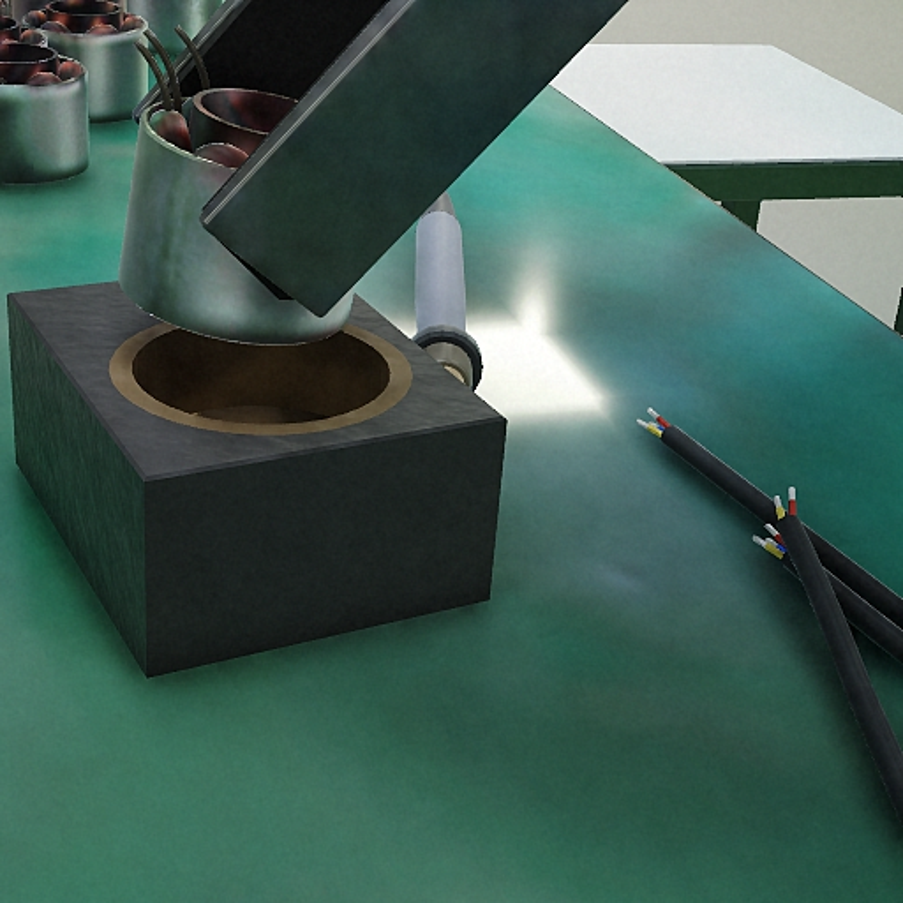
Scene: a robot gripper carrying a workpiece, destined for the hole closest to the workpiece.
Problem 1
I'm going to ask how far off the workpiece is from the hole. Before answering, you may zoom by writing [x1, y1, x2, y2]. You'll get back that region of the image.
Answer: [10, 0, 570, 560]
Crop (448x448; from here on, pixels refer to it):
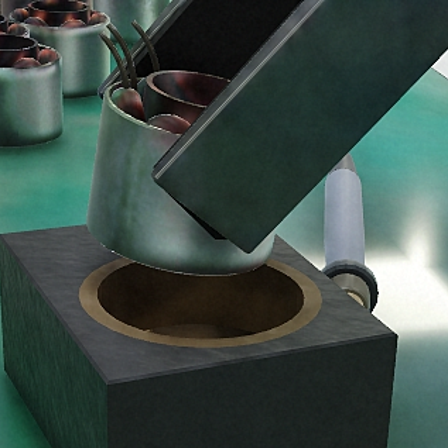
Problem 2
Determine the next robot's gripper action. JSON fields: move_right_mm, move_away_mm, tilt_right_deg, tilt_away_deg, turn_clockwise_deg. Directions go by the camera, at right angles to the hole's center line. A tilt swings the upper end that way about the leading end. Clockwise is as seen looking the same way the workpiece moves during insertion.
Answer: {"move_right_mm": 5.6, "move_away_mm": -9.5, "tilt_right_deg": -8, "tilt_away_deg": 1, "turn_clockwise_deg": 0}
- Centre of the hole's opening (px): (201, 293)
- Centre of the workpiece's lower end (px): (179, 235)
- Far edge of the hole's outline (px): (201, 254)
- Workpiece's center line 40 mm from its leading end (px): (207, 77)
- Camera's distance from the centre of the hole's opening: 31.5 cm
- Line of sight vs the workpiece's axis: 67 deg
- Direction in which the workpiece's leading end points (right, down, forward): [-0.22, 0.87, 0.44]
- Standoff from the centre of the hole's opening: 11.0 mm
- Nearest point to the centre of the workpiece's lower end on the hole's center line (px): (202, 251)
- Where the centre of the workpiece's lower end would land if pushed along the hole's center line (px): (179, 277)
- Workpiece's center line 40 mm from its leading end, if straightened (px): (181, 73)
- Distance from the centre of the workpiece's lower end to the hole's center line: 11.0 mm
